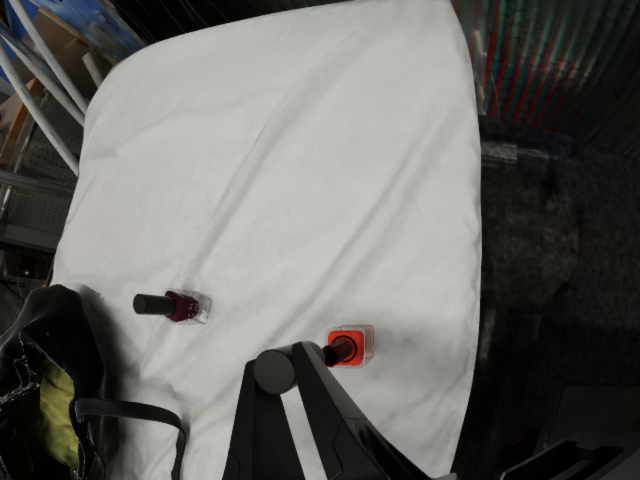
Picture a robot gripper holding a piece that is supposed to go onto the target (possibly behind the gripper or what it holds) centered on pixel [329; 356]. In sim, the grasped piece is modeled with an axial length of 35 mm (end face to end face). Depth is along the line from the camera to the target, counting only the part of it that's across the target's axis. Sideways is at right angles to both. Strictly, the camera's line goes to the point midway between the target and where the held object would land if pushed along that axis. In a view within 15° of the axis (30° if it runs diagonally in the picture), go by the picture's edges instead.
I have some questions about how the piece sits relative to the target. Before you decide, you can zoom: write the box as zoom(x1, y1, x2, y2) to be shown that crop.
zoom(260, 290, 360, 390)
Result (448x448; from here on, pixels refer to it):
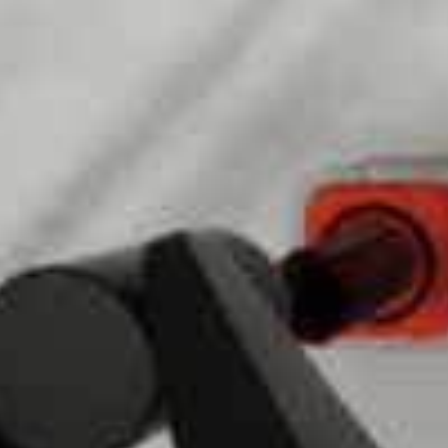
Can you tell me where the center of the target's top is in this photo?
(309, 297)
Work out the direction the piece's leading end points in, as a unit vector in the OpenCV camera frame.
[0.31, 0.21, 0.93]
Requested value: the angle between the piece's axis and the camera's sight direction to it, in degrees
23°
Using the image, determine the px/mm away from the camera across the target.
7.6
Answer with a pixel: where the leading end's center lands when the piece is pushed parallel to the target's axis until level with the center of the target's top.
(308, 266)
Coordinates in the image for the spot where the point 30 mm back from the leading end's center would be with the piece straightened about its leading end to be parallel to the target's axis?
(81, 360)
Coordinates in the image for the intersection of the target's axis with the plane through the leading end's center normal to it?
(213, 345)
